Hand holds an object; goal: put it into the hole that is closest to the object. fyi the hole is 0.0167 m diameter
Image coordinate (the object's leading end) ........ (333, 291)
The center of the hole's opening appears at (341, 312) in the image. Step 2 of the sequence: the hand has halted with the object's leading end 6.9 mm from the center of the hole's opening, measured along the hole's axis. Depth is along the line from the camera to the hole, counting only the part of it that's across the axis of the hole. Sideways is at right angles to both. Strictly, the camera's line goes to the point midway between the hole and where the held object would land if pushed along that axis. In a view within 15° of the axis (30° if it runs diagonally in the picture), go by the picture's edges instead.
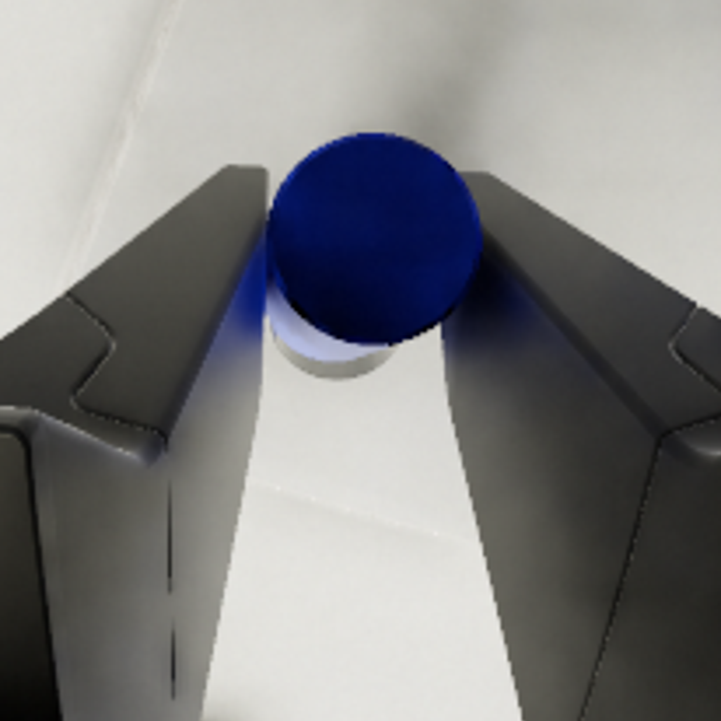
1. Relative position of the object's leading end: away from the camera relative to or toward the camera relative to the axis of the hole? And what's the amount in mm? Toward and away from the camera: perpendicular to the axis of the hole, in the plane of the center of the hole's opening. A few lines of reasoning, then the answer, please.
Leading end at (333, 291), hole at (341, 312)
Gap along the axis ≈ 6.9 mm
Pushed straight in, it lands at (325, 277)
Its miss has a component of 37.8 px toward the camera
Scale that way ≈ 8.05 px/mm
Offset = 37.8 / 8.05 = 4.7 mm
Final answer: toward, 4.7 mm
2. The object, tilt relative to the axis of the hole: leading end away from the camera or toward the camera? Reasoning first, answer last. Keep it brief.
Leading end at (333, 291)
30 mm back along its center line: (354, 264)
If it were straight, that would be at (379, 367)
The difference has a component of 97.0 px toward the camera
At about 10.64 px/mm, that's 97.0 / 10.64 = 9.1 mm
Its rear end leans asin(9.1 / 30) = 18° that way, so its leading end points away from the camera
Final answer: away
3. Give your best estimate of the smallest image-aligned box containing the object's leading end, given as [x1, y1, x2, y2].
[262, 221, 404, 361]
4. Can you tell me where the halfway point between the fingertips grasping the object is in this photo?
(342, 223)
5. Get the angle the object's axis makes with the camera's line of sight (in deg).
6°
